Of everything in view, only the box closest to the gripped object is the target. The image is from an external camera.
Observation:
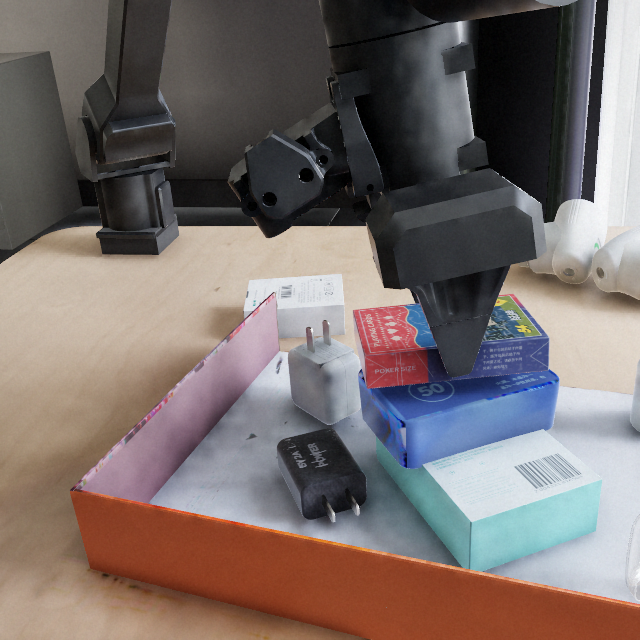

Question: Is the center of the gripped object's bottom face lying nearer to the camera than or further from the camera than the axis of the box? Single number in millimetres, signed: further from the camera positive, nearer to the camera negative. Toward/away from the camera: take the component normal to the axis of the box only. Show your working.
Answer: Bottom at (445, 354), box at (456, 373)
Gap along the axis ≈ 8.2 mm
Pushed straight on, it lands at (445, 368)
Its miss has a component of 4.8 px further from the camera
Scale that way ≈ 0.95 px/mm
Offset = 4.8 / 0.95 = 5.1 mm
Answer: 5.1
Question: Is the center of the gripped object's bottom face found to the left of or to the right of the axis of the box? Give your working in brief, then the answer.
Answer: Bottom at (445, 354), box at (456, 373)
Gap along the axis ≈ 8.2 mm
Pushed straight on, it lands at (445, 368)
Its miss has a component of 11.4 px to the left
Scale that way ≈ 1.96 px/mm
Offset = 11.4 / 1.96 = 5.8 mm
Answer: left
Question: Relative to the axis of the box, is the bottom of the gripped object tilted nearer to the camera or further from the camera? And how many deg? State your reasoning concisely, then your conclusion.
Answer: If it were straight, the gripped object would be seen about 62° from end-on
It's seen about 65° from end-on
Its top leans 65 - 62 = 3° further from the camera, so its bottom points nearer to the camera
Answer: nearer, 3 deg
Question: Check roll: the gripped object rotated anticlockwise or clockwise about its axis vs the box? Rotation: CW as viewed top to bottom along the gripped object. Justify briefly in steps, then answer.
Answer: Across its bottom, its midline runs from (360, 363) to (530, 346)
Matched to the box, that would run from (367, 374) to (518, 336)
So it's rolled about 17° clockwise
Answer: clockwise
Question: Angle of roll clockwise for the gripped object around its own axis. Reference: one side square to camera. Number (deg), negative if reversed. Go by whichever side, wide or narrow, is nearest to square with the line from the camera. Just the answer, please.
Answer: -11
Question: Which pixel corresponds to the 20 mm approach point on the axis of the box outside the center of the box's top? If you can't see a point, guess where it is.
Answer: (457, 338)
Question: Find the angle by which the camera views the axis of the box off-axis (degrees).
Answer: 60 deg
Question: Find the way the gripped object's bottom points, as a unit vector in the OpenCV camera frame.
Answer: [0.08, 0.92, 0.38]
